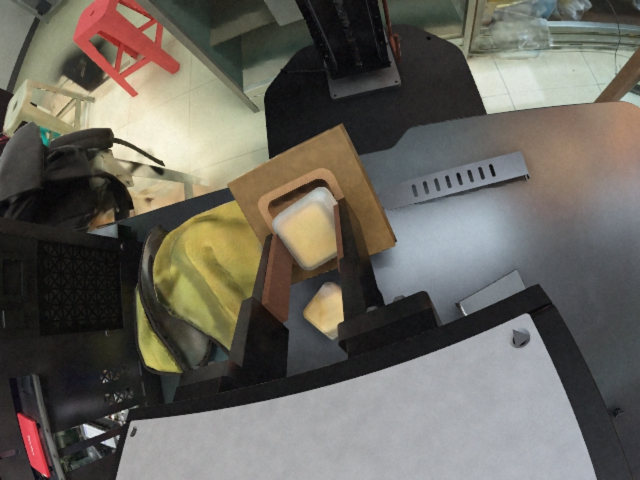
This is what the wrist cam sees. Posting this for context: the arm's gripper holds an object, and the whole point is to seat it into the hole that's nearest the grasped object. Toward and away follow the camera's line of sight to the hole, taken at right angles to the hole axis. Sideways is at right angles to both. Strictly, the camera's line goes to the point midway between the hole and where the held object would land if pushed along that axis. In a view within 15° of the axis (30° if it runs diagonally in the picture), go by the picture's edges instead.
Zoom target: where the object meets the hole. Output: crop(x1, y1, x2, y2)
crop(240, 140, 420, 320)
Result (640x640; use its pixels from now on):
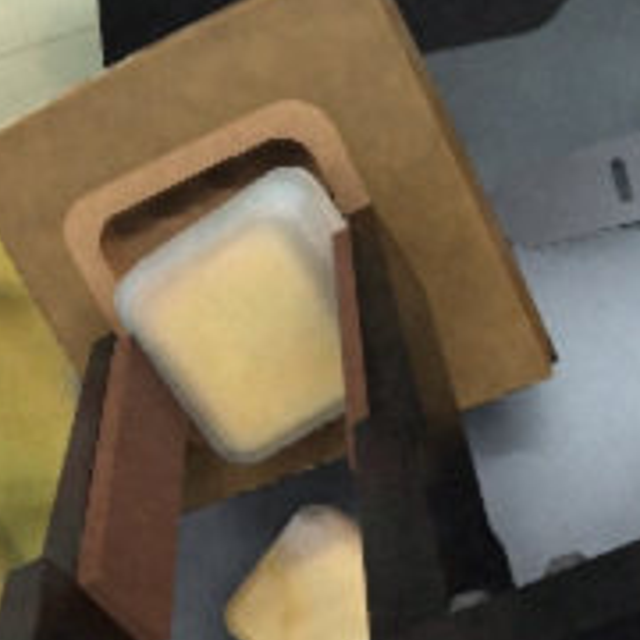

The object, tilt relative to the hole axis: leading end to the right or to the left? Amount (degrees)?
2 degrees right
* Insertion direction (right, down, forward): [0.14, -0.42, 0.90]

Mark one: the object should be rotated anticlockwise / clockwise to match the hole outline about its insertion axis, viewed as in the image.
clockwise
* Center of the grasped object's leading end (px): x=272, y=307
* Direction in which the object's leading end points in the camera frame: [0.16, -0.35, 0.92]

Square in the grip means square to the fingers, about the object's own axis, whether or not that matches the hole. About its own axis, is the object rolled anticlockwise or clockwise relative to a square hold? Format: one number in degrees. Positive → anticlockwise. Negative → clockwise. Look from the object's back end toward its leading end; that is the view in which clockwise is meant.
6
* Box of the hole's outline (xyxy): [85, 125, 408, 425]
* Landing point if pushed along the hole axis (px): x=277, y=294

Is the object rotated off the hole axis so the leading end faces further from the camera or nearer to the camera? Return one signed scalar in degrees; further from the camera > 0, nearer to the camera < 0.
4
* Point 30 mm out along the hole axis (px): x=206, y=368
